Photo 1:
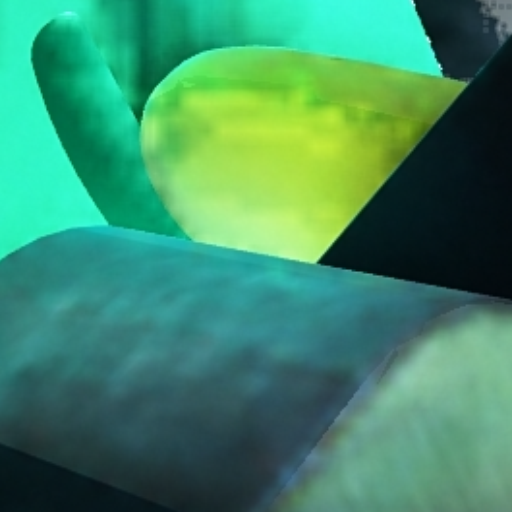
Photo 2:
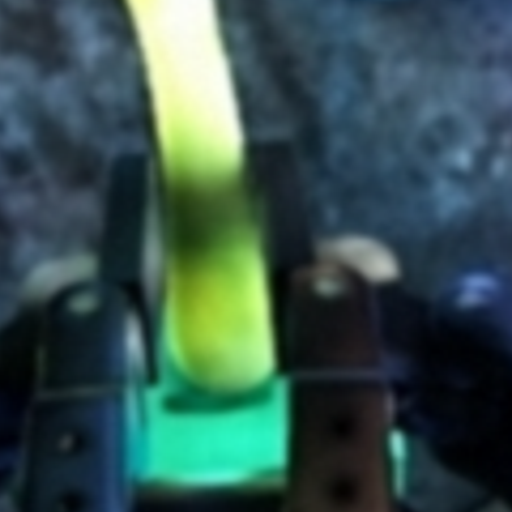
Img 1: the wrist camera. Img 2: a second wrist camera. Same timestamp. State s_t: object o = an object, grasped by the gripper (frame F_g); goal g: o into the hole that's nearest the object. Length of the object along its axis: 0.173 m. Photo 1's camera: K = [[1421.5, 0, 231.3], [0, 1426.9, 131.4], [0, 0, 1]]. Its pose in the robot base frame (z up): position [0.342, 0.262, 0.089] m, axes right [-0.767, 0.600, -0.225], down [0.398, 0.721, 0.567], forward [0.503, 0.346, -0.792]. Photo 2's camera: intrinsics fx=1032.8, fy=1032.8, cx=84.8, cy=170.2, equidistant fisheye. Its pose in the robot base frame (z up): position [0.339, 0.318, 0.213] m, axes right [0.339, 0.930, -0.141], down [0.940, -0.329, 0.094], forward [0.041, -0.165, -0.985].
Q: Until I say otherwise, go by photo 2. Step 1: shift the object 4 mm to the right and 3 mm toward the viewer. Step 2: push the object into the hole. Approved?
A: No. That move goes the wrong way. Tilt the object's rear end 2° to the right, pivoting on its leading end. Shift the object 4 mm to the left and 3 mm toward the viewer. Then slide it straight in.
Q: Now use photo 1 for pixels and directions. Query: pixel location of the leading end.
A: (176, 176)
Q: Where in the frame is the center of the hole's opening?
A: (116, 163)
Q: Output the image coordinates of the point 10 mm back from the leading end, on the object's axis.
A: (263, 190)
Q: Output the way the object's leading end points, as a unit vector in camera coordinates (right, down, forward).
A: [-0.62, -0.07, 0.78]
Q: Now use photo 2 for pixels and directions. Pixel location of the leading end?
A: (233, 386)
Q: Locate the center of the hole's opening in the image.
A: (217, 402)
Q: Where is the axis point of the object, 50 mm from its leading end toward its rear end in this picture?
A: (197, 196)
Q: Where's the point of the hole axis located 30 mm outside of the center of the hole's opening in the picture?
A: (202, 294)
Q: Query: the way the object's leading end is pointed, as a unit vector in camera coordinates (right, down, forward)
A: [0.22, 0.79, 0.57]
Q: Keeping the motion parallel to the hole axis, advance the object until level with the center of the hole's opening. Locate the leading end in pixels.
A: (234, 389)
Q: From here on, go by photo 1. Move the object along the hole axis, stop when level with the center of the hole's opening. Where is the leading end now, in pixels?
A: (167, 175)
